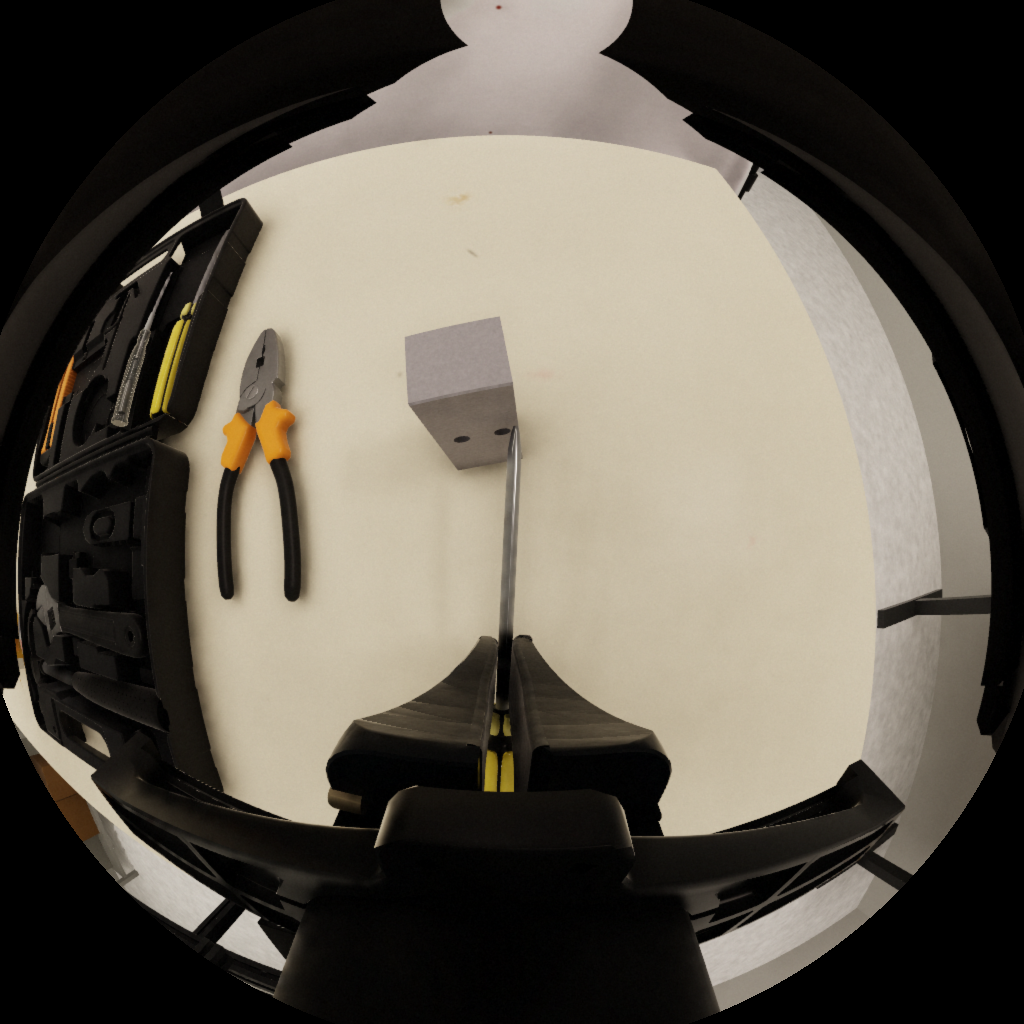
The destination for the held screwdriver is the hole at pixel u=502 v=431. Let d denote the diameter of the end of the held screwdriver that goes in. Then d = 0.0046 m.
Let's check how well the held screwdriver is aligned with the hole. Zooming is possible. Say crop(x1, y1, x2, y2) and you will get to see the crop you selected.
crop(440, 350, 600, 510)
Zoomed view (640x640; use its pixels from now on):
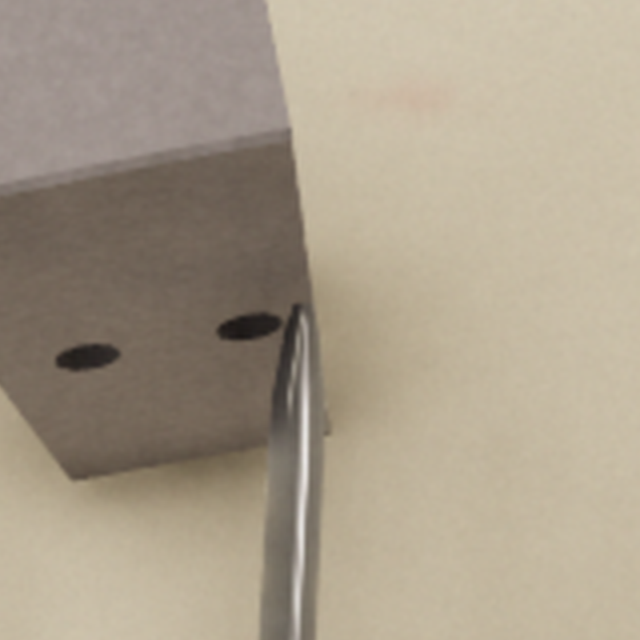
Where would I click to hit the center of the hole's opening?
(249, 327)
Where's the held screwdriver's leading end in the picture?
(303, 305)
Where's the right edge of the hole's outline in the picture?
(283, 321)
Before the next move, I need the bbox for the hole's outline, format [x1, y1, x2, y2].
[216, 313, 283, 340]
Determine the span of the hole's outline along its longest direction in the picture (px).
68 px
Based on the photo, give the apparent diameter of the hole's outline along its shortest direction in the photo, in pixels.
25 px
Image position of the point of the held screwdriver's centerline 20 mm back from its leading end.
(291, 547)
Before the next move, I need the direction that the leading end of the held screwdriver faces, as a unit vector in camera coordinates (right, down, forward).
[0.05, -1.00, 0.07]
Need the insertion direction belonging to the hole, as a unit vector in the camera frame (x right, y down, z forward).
[-0.16, -0.97, 0.17]
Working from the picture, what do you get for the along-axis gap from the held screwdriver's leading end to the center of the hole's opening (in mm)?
3 mm
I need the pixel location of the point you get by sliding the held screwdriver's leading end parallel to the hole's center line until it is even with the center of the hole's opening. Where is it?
(298, 278)
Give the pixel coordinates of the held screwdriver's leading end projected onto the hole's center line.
(254, 353)
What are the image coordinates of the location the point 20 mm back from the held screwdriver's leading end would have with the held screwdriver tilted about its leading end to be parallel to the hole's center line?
(345, 539)
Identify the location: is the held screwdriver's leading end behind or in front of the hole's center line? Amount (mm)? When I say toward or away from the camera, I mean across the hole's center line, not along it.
in front, 9 mm
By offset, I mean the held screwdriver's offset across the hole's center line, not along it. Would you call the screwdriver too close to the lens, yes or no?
Yes
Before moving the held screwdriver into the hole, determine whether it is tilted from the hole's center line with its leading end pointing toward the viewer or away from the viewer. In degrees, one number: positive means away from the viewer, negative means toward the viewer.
-6
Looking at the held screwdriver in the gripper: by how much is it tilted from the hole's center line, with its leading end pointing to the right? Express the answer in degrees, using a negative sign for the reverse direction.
12
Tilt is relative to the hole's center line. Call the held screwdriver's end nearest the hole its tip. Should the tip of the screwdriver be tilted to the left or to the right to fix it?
The tip should be tilted to the left.
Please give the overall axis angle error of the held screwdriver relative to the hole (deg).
13°
